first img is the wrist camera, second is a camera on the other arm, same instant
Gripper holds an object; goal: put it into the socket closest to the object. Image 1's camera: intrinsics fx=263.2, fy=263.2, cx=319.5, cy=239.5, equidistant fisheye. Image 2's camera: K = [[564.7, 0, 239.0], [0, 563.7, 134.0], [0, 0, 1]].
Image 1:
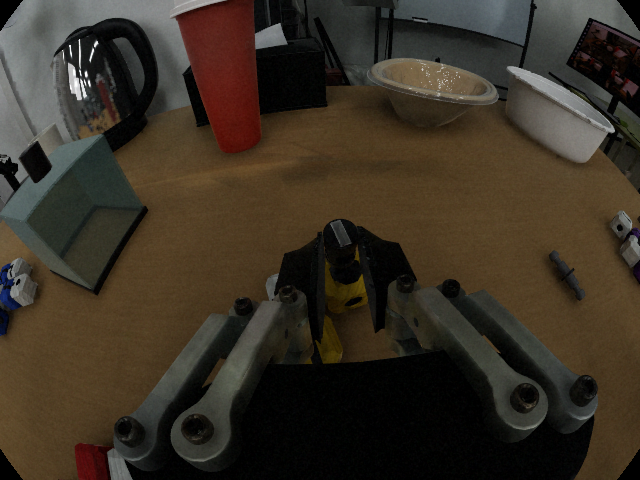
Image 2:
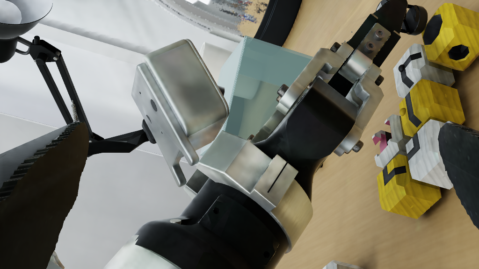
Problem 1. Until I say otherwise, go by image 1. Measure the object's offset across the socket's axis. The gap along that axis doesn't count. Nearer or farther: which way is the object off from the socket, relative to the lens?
Farther
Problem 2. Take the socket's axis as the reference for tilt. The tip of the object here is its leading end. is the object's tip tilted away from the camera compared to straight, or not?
yes
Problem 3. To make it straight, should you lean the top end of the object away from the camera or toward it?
away
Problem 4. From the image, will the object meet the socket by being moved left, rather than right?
No
